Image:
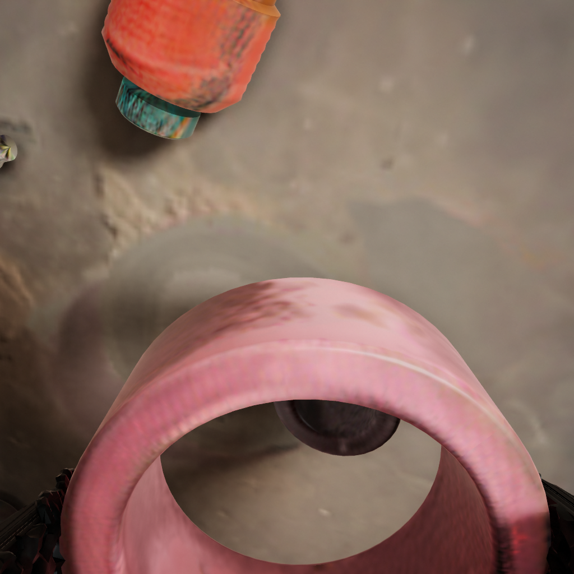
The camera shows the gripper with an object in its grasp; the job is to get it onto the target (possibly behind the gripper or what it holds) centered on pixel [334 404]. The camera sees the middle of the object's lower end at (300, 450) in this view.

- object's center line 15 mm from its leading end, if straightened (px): (277, 508)
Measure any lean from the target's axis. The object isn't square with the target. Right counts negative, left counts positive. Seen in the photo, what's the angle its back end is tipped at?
-13.5°
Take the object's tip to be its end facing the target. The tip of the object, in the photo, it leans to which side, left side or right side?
left
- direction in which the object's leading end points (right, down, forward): [0.00, -0.30, 0.95]
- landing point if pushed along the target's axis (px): (315, 411)
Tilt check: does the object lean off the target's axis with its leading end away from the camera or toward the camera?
away
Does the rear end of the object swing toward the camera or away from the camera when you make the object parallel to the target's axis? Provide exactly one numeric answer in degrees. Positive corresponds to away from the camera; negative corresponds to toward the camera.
10.5
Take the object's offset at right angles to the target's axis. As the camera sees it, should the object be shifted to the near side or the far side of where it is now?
the near side
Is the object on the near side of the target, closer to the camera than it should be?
No
